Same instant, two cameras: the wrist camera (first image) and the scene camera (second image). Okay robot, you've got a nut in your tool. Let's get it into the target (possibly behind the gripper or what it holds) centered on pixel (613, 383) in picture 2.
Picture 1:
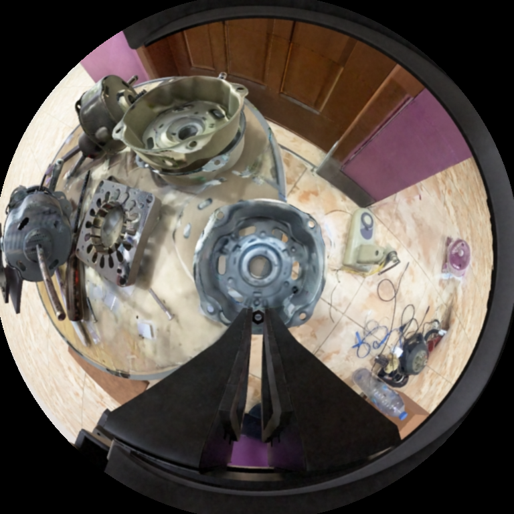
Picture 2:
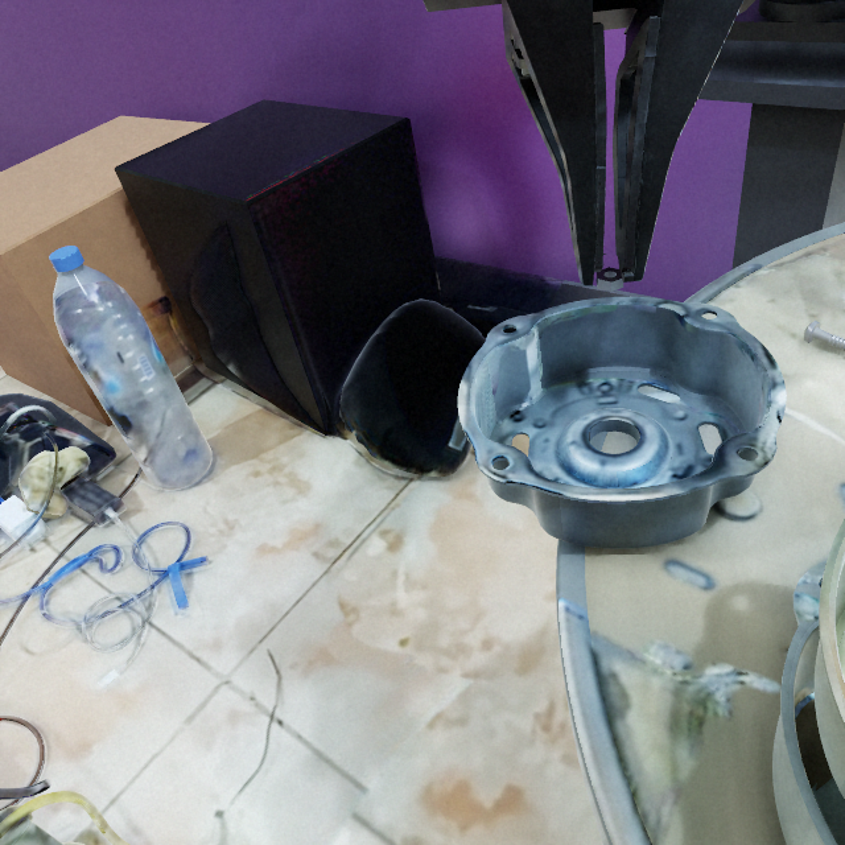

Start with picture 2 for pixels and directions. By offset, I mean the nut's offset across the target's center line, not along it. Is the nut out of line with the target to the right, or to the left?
left
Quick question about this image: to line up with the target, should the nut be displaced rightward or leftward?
It should be displaced rightward.
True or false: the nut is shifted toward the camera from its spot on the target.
False
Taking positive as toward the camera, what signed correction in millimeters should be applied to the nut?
+26.5 mm
